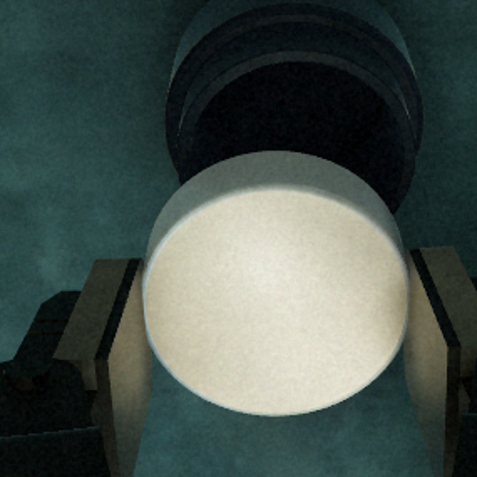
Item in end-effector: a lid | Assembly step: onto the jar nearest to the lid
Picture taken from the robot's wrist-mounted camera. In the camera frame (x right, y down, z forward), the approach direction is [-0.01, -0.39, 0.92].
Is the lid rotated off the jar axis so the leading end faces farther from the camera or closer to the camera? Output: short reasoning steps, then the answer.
If it were straight, the lid would be seen about 34° from end-on
It's seen about 30° from end-on
Its back end leans 34 - 30 = 4° closer to the camera, so its leading end points farther from the camera
=> farther

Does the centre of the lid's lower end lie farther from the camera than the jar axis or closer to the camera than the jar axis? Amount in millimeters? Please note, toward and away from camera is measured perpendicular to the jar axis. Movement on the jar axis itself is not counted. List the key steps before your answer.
Leading end at (275, 268), jar at (296, 161)
Gap along the axis ≈ 2.5 mm
Pushed straight on, it lands at (275, 259)
Its miss has a component of 97.9 px farther from the camera
Scale that way ≈ 5.61 px/mm
Offset = 97.9 / 5.61 = 17.5 mm
=> 17.5 mm farther

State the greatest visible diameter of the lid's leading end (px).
257

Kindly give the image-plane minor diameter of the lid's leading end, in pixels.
222

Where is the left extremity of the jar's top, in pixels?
(174, 164)

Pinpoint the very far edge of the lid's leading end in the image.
(279, 373)

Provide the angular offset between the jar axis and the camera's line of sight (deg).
28

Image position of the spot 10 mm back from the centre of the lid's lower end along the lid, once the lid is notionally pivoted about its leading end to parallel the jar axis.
(275, 305)
